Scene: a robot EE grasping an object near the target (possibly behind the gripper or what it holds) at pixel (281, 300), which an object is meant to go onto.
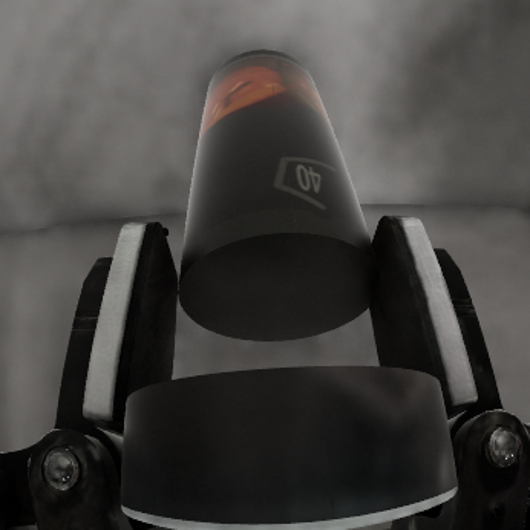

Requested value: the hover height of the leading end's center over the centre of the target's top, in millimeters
25.5
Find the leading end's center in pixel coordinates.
x=284, y=414
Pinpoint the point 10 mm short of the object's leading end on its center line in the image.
x=288, y=489
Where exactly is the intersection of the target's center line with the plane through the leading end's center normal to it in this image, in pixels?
x=292, y=429
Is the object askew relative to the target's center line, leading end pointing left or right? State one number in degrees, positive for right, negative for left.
1.2
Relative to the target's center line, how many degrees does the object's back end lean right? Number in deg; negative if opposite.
-1.2
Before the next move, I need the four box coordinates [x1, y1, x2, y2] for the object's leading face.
[126, 365, 440, 434]
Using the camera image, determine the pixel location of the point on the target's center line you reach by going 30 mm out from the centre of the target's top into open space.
x=294, y=455
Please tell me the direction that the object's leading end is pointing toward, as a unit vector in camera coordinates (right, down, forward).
[-0.04, -0.85, 0.53]
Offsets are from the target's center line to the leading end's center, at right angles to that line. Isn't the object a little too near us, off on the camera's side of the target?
Yes
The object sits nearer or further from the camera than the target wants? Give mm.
Nearer, 13.9 mm.
